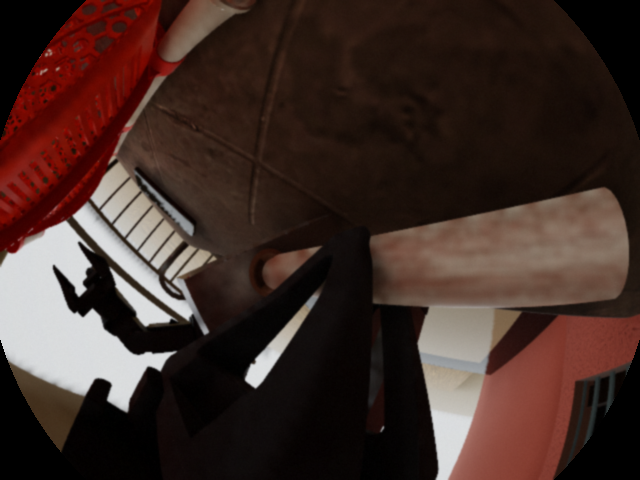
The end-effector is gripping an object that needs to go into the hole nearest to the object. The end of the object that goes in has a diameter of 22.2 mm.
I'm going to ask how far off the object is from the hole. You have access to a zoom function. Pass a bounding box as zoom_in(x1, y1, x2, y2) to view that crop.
zoom_in(210, 220, 310, 320)
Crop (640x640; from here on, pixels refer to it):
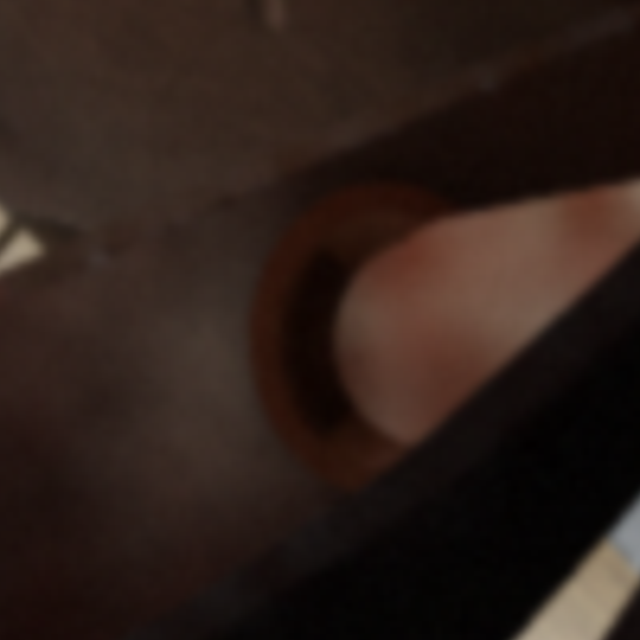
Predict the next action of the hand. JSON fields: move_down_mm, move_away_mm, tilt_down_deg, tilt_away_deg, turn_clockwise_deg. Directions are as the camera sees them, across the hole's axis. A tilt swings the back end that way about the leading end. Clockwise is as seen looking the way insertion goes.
{"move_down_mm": -0.2, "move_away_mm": -1.7, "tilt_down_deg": 0, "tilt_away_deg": 4, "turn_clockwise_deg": 0}
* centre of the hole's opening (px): (393, 340)
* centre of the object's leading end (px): (423, 341)
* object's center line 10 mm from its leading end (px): (474, 340)
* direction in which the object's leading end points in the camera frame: [-0.61, 0.13, 0.78]
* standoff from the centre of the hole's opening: 0.27 cm
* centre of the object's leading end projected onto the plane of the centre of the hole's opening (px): (409, 341)
